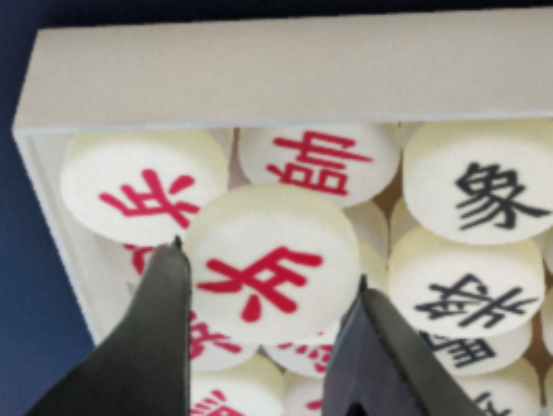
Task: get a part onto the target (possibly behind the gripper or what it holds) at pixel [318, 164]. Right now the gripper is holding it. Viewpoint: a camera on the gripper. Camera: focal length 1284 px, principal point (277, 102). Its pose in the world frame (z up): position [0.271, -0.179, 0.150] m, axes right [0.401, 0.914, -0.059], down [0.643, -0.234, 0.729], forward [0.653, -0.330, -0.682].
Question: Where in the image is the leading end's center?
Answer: (270, 244)
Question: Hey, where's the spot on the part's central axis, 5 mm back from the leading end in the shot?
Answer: (270, 267)
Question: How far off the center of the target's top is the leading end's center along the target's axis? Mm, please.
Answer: 18.4 mm
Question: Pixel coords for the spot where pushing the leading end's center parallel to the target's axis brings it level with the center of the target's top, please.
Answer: (277, 152)
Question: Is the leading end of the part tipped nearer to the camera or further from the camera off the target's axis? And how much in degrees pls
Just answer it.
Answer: 11° further
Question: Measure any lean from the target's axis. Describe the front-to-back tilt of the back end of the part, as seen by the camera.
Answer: Leaning toward the camera
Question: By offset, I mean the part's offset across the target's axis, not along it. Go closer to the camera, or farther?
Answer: Farther.
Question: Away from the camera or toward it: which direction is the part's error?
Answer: Toward the camera.
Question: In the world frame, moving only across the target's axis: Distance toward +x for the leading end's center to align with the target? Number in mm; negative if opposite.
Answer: 4.8
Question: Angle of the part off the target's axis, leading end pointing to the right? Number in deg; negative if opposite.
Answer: -4
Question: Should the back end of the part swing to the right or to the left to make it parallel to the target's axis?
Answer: Left
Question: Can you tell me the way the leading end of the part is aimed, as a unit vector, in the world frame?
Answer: [0.15, -0.14, -0.98]
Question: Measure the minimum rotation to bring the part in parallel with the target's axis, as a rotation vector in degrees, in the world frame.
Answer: [8, 9, 0]
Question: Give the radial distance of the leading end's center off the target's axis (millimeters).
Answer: 7.1
